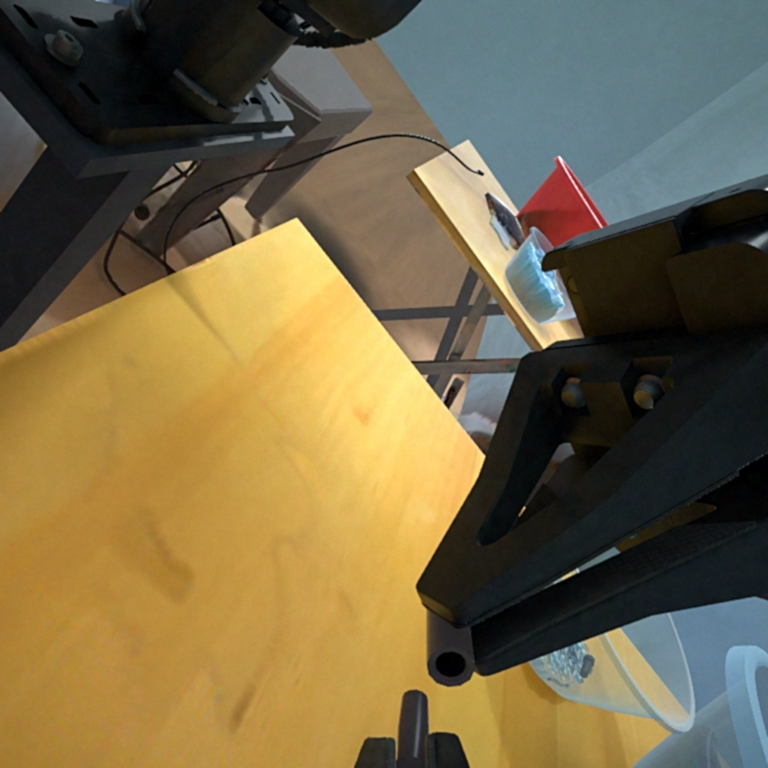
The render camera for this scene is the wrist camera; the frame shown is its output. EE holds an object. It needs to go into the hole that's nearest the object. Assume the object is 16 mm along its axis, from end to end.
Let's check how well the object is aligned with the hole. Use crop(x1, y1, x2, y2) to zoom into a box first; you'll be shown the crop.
crop(340, 588, 520, 768)
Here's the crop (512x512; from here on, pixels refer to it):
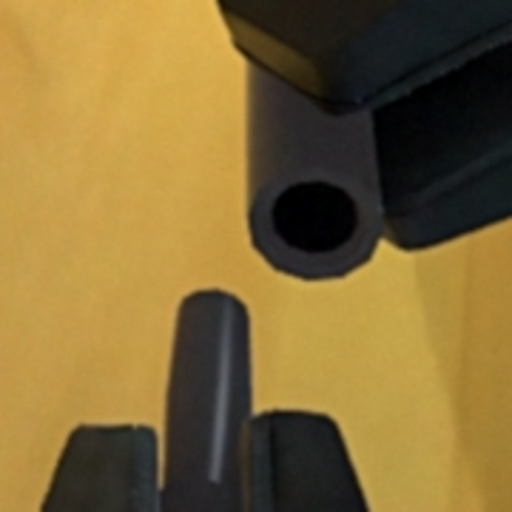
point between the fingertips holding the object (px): x=200, y=490
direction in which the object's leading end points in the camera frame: [0.09, -0.38, 0.92]
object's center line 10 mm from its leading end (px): x=205, y=474
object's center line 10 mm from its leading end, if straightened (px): x=206, y=454

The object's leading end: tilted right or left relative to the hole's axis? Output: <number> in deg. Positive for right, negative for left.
0

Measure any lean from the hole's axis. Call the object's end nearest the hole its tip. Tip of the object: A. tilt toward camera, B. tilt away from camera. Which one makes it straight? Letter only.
B

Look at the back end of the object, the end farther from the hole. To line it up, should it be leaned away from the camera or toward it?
Toward it
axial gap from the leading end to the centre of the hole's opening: 3.2 mm

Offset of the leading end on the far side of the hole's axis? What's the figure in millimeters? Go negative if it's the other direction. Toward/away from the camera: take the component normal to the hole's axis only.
4.2

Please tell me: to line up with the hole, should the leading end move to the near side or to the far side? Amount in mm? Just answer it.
4.2 mm to the near side
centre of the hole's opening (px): x=315, y=224
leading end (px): x=213, y=315
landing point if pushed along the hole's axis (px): x=215, y=276
